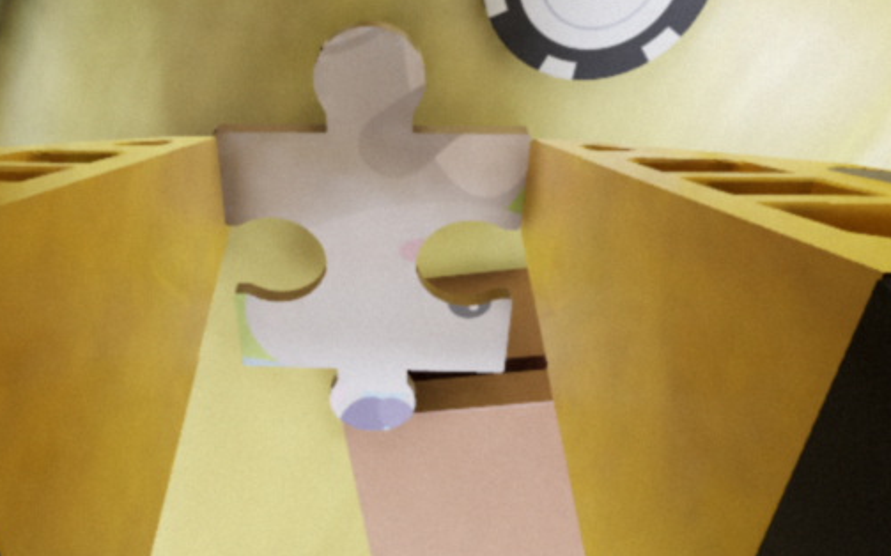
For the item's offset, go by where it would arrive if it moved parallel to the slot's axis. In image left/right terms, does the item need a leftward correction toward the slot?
No

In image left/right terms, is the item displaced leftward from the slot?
Yes

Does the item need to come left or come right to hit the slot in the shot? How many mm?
Right, 23.9 mm

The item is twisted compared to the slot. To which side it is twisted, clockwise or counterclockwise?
Clockwise

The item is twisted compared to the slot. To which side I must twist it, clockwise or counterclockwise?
Counterclockwise

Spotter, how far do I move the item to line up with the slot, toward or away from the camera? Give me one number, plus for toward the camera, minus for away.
-12.2 mm

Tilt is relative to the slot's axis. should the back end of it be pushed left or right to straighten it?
left

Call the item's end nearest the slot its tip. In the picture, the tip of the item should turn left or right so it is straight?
right
